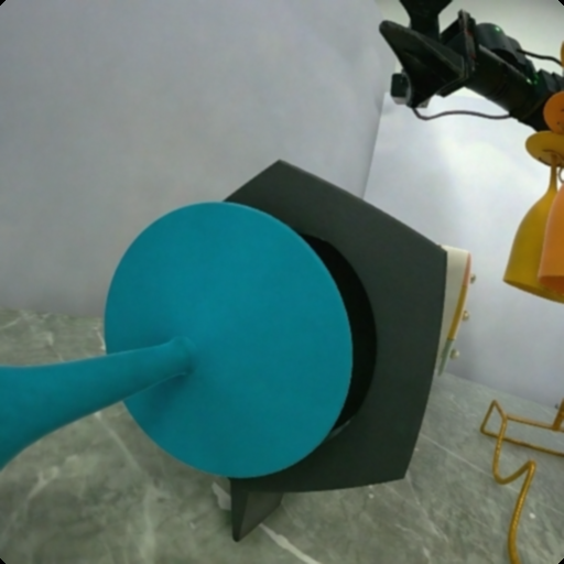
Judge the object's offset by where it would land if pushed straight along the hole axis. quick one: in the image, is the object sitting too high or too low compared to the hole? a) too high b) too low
b
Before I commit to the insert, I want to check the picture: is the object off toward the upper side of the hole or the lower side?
It's off toward the lower side in the picture.
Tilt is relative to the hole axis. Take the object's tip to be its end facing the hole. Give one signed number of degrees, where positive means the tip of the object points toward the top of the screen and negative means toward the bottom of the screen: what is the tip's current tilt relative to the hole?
7.5
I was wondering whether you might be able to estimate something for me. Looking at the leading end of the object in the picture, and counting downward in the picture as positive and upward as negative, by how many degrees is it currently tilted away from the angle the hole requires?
-7.5°
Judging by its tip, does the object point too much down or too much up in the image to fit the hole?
up
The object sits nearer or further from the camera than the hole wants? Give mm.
Further, 1.1 mm.
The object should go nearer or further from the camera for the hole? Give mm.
Nearer, 1.1 mm.
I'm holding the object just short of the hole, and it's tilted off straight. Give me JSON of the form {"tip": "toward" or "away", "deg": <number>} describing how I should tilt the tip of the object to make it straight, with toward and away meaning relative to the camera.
{"tip": "toward", "deg": 13.7}
